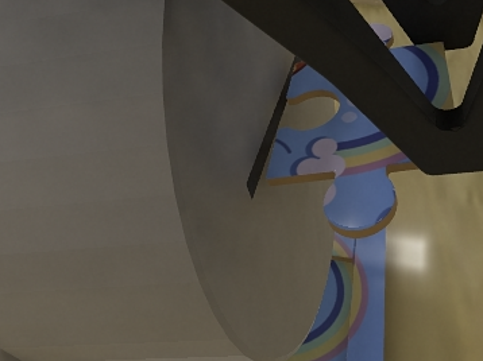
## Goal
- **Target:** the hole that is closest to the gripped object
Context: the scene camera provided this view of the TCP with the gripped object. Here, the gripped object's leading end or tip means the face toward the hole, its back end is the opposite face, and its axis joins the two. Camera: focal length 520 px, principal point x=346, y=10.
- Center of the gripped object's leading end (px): x=283, y=116
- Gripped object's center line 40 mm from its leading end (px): x=442, y=94
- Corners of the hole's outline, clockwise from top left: x=306, y=26, x=309, y=38, x=251, y=200, x=246, y=183
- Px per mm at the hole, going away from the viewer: 1.1
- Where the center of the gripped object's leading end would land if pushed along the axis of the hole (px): x=274, y=117
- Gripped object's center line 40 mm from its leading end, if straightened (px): x=443, y=97
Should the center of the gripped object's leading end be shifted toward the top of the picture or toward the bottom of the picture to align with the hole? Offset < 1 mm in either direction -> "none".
Up
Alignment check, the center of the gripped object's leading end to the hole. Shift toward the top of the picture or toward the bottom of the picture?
Up
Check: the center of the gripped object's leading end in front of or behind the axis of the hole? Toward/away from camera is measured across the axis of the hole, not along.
In front
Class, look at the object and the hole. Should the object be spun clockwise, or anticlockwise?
clockwise
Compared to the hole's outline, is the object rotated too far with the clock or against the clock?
against
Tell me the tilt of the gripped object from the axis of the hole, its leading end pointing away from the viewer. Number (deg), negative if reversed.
0
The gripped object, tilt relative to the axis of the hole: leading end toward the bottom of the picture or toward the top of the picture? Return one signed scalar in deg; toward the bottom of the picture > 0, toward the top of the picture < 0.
+1
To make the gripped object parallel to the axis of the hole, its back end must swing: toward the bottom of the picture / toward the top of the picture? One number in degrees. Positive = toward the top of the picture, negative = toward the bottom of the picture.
-1
